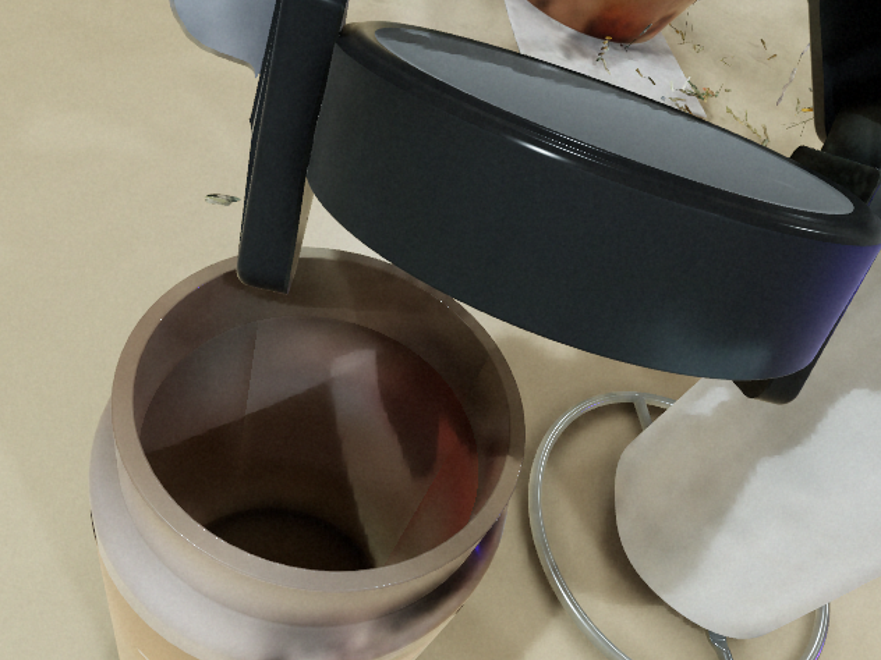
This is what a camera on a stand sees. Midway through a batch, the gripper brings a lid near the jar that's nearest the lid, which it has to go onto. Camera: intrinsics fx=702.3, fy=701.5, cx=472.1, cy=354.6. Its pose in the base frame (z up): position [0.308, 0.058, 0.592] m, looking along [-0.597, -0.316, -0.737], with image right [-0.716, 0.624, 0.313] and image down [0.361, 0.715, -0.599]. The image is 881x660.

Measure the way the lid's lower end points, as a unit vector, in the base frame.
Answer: [0.24, 0.26, -0.94]

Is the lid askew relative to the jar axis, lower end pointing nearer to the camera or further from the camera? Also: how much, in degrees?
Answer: nearer, 19.9°

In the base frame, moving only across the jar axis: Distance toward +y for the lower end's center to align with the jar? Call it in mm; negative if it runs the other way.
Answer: -9.4

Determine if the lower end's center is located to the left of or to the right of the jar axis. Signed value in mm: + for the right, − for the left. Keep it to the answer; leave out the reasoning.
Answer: 21.8

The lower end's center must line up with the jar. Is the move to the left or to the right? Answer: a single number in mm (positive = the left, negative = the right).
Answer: 21.8

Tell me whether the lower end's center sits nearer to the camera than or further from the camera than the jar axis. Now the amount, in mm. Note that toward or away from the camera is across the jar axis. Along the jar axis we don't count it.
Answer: further, 16.3 mm

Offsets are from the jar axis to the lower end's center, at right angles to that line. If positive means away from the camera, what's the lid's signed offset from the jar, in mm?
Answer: +16.3 mm

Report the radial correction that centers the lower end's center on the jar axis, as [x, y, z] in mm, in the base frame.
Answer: [25.6, -9.4, 0.0]

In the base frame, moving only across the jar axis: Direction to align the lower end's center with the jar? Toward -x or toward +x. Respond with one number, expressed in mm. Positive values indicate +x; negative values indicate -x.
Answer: 25.6

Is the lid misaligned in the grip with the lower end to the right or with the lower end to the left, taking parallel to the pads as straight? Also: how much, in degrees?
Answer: left, 0.4°

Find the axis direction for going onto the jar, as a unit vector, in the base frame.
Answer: [0.00, 0.00, -1.00]

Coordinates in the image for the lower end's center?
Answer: [564, 232]

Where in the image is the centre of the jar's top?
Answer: [338, 390]

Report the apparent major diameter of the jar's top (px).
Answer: 419 px

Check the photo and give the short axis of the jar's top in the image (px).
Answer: 342 px

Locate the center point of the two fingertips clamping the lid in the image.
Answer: [508, 370]

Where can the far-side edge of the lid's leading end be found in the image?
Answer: [574, 178]

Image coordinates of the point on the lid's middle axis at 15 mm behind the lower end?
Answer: [604, 130]

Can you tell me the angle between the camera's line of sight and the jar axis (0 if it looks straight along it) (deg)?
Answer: 35.7°

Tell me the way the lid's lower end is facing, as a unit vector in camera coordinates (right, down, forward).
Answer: [-0.30, 0.83, 0.47]

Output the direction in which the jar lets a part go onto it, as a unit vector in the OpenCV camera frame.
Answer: [-0.31, 0.60, 0.74]

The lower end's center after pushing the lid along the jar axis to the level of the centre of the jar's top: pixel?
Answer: [484, 373]

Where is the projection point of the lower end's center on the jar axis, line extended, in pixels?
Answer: [385, 235]
